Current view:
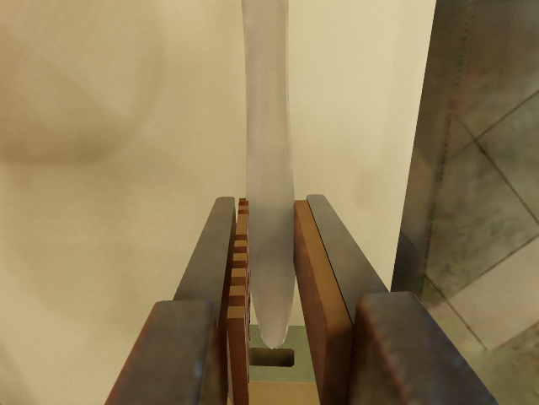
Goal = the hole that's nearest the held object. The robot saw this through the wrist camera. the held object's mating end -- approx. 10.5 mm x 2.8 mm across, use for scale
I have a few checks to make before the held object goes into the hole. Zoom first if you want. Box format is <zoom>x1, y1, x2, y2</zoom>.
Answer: <zoom>120, 135, 390, 405</zoom>
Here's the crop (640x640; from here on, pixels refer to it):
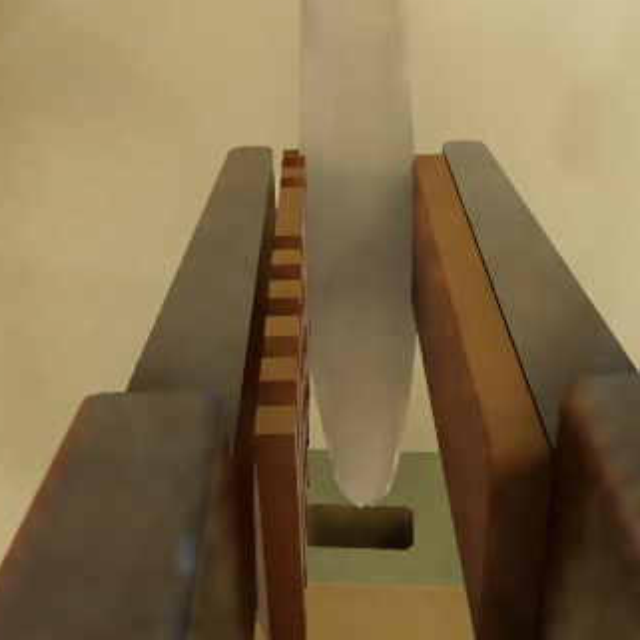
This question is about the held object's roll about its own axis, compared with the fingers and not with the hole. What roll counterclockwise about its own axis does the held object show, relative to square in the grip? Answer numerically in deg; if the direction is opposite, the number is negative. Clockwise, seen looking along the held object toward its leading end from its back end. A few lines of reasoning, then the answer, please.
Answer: Across its leading end, its midline runs from [344, 500] to [386, 497]
Square in the fingers, that would run from [344, 499] to [386, 497]
So it's rolled about 2° counterclockwise
Answer: 2
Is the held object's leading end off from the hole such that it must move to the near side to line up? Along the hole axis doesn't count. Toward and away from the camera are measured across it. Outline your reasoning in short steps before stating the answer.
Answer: Leading end at [365, 498], hole at [357, 526]
Gap along the axis ≈ 19.5 mm
Pushed straight in, it lands at [369, 628]
Its miss has a component of 102.2 px to the near side
Scale that way ≈ 7.02 px/mm
Offset = 102.2 / 7.02 = 14.6 mm
Answer: no
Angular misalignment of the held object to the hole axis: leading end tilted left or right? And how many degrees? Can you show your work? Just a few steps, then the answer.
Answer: Leading end at [365, 498]
30 mm back along its center line: [358, 234]
If it were straight, that would be at [358, 246]
The difference has a component of 0.1 px right
At about 10.83 px/mm, that's 0.1 / 10.83 = 0.0 mm
Its back end leans asin(0.0 / 30) = 0° that way
Answer: 0 deg
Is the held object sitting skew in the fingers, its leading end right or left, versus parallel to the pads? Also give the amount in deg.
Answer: right, 1 deg
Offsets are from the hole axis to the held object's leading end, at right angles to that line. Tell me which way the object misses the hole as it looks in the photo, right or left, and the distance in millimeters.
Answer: Right, 1.0 millimeters
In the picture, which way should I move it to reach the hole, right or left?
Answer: left
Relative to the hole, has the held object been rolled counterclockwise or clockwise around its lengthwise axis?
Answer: counterclockwise
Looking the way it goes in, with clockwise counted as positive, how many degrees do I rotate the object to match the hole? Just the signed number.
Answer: +8
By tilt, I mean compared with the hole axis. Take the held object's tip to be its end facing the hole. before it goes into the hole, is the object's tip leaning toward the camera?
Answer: yes
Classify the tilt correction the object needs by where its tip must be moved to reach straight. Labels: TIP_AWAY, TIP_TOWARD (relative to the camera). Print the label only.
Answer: TIP_AWAY
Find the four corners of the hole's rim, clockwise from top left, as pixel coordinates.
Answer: [305, 503], [413, 507], [413, 550], [298, 546]
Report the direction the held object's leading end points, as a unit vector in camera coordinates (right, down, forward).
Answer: [0.03, 0.95, 0.30]
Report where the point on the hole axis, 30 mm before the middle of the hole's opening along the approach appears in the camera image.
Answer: [351, 333]
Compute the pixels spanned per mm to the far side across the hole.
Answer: 6.2
